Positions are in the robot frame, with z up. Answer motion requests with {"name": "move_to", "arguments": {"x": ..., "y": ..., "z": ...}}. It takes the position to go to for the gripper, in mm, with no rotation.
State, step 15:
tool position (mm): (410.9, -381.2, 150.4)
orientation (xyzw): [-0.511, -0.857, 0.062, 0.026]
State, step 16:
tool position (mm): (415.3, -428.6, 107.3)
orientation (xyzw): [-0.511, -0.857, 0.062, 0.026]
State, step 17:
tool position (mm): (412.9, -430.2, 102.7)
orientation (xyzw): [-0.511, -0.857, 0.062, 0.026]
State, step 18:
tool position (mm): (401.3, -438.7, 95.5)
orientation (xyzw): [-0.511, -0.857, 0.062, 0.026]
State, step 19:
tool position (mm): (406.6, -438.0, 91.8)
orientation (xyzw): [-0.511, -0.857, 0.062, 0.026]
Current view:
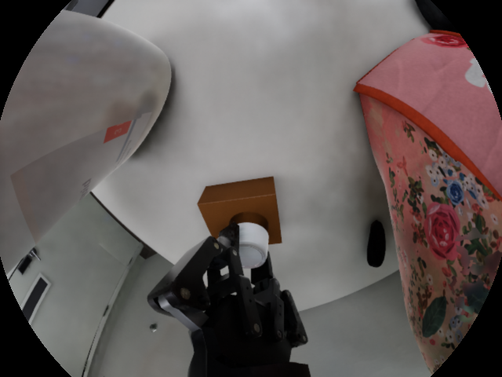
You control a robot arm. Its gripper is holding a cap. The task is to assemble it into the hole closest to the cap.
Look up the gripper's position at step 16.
(415.3, -428.6, 107.3)

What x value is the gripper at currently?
406.6 mm
